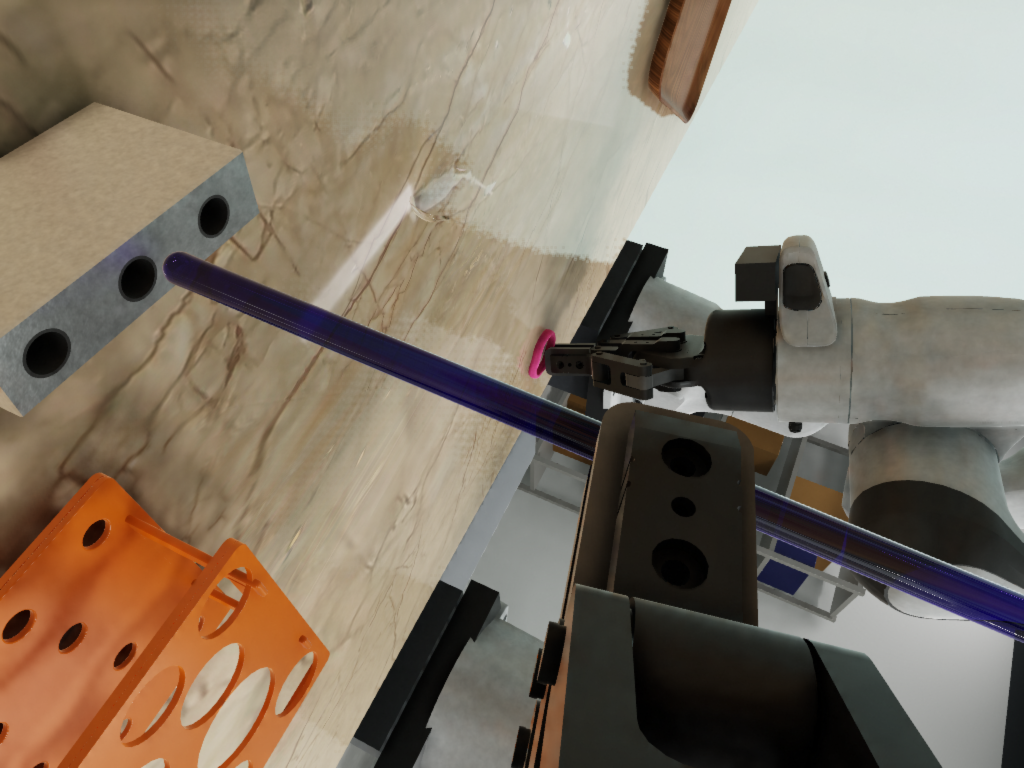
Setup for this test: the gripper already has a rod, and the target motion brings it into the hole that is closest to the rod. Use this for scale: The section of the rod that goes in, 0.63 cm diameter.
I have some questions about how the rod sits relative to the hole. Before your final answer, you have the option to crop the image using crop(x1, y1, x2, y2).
crop(30, 110, 250, 330)
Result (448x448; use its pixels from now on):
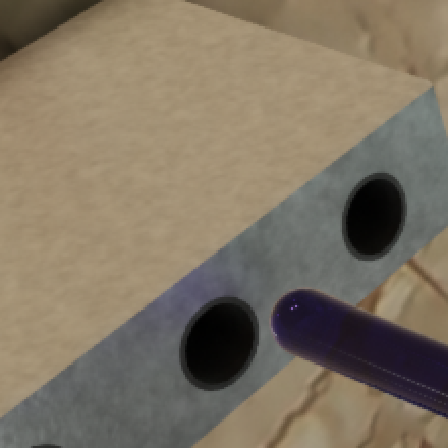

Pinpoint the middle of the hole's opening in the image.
[220, 343]

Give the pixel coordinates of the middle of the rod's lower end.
[281, 312]

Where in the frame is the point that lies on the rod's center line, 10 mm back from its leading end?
[368, 348]

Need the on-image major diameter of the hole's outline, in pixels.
84 px

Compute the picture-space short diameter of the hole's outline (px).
63 px

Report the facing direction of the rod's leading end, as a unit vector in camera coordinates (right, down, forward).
[-0.90, -0.36, 0.25]

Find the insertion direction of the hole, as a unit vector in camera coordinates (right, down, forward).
[-0.90, -0.35, 0.26]

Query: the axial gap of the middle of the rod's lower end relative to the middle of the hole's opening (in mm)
2 mm

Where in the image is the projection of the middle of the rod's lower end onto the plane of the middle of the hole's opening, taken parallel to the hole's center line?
[261, 304]

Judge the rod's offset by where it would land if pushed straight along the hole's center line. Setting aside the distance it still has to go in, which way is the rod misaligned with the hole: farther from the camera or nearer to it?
Farther

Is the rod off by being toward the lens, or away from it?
Away from the lens, 3 mm.

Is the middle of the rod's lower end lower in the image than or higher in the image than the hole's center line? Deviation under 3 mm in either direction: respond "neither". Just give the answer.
higher

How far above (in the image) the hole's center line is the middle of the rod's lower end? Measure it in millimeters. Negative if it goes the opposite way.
5

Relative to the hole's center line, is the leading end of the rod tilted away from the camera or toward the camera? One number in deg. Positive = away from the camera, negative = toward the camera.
-1

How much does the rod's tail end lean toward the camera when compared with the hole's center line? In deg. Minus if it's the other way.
-1
